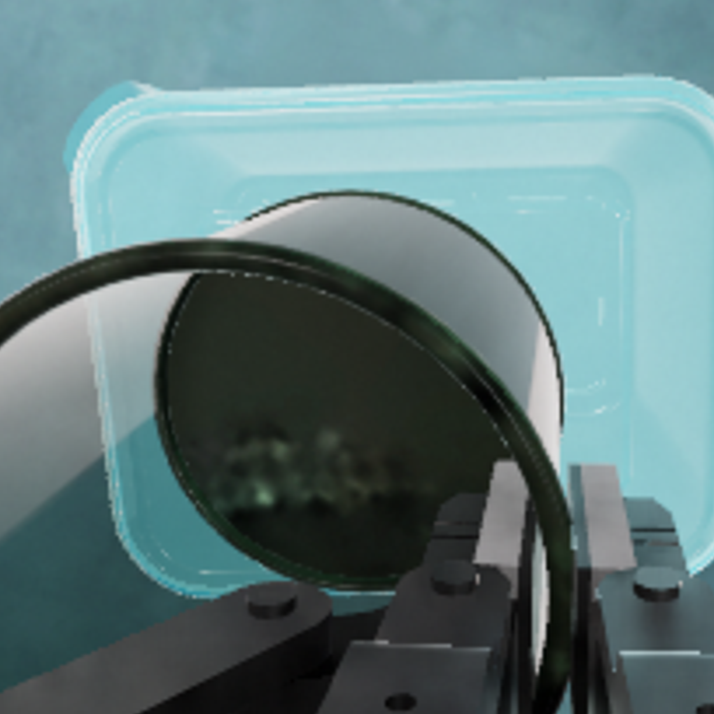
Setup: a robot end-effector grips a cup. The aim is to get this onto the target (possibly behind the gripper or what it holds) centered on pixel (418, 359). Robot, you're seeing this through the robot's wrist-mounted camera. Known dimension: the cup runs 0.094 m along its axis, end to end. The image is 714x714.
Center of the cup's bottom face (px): [358, 395]
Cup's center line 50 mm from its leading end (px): [301, 477]
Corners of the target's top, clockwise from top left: [193, 215], [628, 200], [629, 495], [223, 507]
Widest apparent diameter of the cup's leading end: 412 px
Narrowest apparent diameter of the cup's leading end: 390 px
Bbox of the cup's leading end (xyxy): [157, 190, 563, 585]
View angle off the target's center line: 17 degrees
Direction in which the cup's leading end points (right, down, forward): [0.06, -0.20, 0.98]
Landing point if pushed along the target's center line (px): [365, 377]
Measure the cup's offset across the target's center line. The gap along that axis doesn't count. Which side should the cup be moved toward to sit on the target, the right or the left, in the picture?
right
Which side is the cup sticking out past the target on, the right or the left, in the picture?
left
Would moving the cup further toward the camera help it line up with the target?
Yes
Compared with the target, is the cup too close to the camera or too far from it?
Too far
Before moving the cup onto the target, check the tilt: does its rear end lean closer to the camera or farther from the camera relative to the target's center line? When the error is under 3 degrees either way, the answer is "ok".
ok
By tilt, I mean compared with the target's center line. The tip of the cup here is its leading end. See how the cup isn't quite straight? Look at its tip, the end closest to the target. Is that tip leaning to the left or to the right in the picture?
Right
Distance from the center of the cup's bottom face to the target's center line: 12.3 mm
